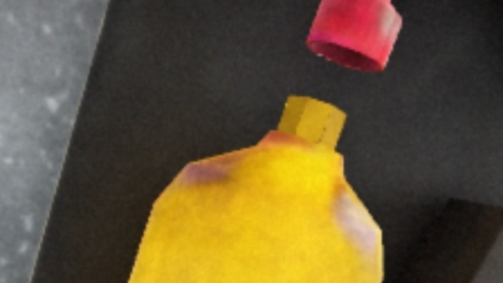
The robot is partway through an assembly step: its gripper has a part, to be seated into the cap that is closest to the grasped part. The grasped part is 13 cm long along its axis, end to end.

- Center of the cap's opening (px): [344, 55]
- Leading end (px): [316, 107]
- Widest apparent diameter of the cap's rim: 70 px
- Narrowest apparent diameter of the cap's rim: 17 px
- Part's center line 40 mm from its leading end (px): [261, 263]
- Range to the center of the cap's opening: 12.9 cm
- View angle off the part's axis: 76°
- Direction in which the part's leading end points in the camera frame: [0.33, -0.94, -0.03]
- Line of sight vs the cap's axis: 77°
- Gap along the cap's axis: 14 mm
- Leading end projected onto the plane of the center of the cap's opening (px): [339, 51]
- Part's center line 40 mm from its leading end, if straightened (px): [254, 257]
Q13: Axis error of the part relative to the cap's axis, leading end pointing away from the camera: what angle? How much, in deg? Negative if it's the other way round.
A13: 7
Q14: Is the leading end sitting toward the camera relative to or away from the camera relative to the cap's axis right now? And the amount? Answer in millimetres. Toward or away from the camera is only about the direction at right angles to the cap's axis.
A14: Unclear from this view: probably between 6 mm toward and 4 mm away. A closer look or another angle would help.
